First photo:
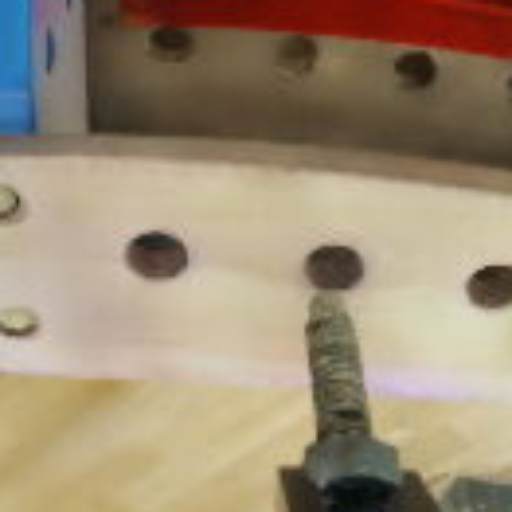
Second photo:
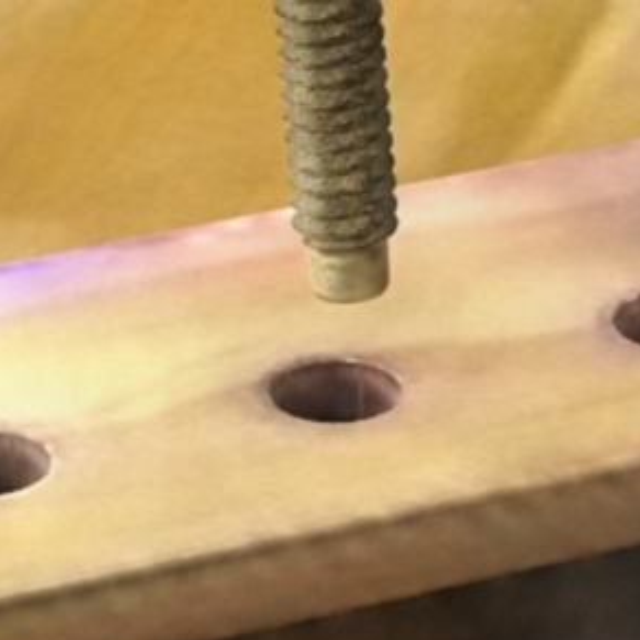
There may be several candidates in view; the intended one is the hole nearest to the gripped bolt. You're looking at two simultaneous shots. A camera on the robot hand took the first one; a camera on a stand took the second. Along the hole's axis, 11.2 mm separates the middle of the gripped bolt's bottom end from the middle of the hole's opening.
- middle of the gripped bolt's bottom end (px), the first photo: [327, 303]
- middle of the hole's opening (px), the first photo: [332, 268]
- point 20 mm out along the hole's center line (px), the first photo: [340, 328]
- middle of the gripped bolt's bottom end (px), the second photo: [350, 290]
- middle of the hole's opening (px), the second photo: [336, 389]
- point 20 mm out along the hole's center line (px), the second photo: [334, 222]
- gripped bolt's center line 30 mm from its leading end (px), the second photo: [330, 27]
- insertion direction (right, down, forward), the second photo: [0.02, 0.88, 0.48]
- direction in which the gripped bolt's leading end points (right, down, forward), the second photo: [0.08, 0.90, 0.43]
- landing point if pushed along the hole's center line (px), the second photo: [351, 382]
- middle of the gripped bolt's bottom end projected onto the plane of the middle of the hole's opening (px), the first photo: [323, 270]

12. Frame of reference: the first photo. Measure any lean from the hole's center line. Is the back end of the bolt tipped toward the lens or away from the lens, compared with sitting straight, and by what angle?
Away from the lens, 5°

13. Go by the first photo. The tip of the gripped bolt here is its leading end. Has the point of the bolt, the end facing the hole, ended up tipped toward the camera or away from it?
Toward the camera

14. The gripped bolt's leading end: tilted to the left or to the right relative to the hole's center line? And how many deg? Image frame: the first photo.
left, 1°

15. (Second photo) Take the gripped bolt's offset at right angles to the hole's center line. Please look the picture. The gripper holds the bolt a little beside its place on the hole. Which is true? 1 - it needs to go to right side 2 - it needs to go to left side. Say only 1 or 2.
2

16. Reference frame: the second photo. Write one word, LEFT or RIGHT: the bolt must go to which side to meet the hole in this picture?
LEFT
